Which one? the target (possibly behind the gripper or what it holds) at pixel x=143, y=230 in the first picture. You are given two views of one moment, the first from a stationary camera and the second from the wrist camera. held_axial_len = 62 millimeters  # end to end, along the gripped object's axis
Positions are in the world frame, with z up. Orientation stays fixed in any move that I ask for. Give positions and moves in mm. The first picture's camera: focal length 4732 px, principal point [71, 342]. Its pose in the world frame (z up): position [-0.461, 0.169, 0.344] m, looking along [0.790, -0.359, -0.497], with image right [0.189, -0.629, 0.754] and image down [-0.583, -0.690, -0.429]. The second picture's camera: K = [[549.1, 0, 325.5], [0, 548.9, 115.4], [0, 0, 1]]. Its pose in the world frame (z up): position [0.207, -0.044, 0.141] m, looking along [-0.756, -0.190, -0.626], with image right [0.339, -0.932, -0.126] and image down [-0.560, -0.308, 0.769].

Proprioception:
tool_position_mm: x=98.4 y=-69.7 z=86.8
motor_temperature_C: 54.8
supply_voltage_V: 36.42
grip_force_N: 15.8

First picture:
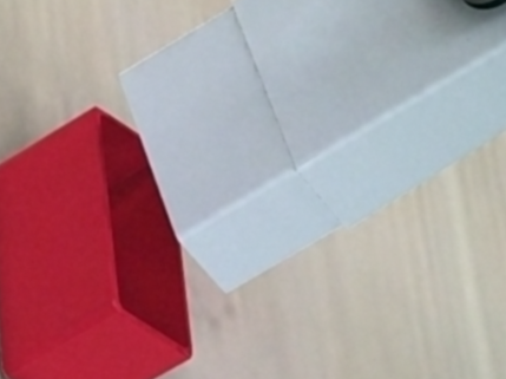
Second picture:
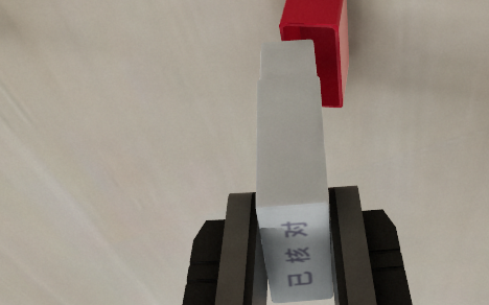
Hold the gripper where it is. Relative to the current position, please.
x=0.0 y=0.0 z=0.0
